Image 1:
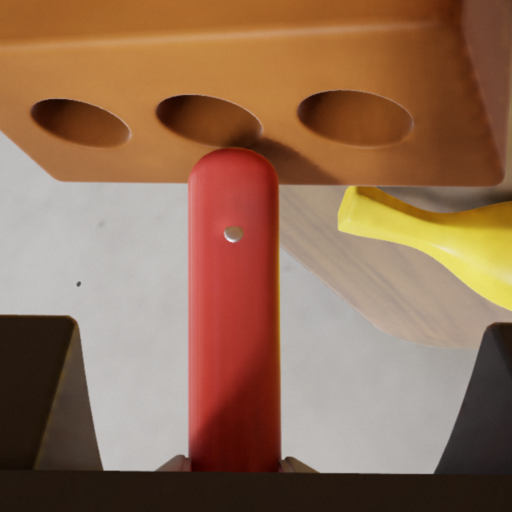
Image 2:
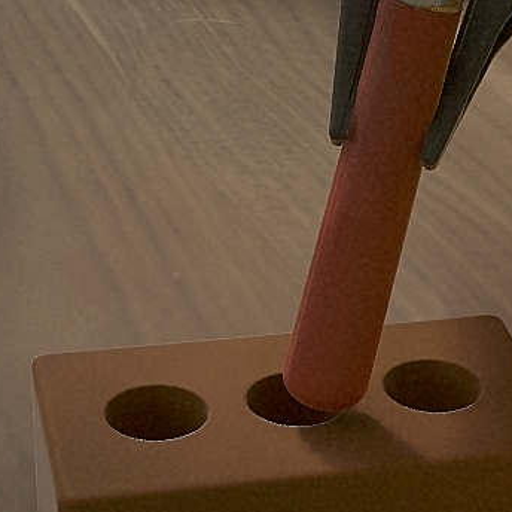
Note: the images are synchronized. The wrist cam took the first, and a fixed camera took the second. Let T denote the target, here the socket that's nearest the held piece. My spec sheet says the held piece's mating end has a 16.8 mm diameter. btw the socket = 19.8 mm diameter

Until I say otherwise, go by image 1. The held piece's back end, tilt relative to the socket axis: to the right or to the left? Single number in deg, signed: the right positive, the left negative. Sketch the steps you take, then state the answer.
Leading end at (233, 154)
30 mm back along its center line: (233, 310)
If it were straight, that would be at (203, 308)
The difference has a component of 30.1 px to the right
At about 5.77 px/mm, that's 30.1 / 5.77 = 5.2 mm
Its back end leans asin(5.2 / 30) = 10° that way, so its leading end points to the left
So: +10

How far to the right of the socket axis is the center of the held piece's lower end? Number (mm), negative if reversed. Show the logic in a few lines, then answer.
Leading end at (233, 154), socket at (208, 122)
Gap along the axis ≈ 3.4 mm
Pushed straight in, it lands at (236, 139)
Its miss has a component of 29.9 px to the right
Scale that way ≈ 5.34 px/mm
Offset = 29.9 / 5.34 = 5.6 mm
So: +5.6

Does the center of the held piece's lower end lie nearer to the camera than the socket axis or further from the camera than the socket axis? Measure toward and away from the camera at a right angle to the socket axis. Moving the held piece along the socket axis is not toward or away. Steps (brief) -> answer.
Image 1: leading end at (233, 154), socket at (208, 122)
Image 2: leading end at (319, 400), socket at (297, 398)
Let g be the gap along the axis, d the offset away from image 1's camera, and s the offset to the right in image 1
s ≈ 5.6 mm
In image 1 it looks 5.0 mm out along the axis: 0.89 g + 0.45 d - 0.01 s = 5.0
In image 2 it looks -0.1 mm out along the axis: 0.85 g - 0.52 d - 0.13 s = -0.1
Solving: g = 3.4 mm, d = 4.4 mm
So: Further

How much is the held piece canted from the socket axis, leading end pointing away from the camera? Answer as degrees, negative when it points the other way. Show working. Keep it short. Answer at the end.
If it were straight, the held piece would be seen about 65° from end-on
It's seen about 64° from end-on
Its back end leans 65 - 64 = 1° nearer to the camera, so its leading end points further from the camera
So: +1
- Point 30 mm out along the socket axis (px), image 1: (176, 275)
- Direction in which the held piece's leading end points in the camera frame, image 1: [0.00, -0.88, 0.48]
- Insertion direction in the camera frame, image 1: [0.18, -0.87, 0.46]
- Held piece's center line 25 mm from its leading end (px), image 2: (347, 292)
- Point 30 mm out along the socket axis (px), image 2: (302, 266)
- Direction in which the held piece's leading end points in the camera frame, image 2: [-0.24, 0.83, 0.50]
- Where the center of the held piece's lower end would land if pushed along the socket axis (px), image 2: (319, 415)
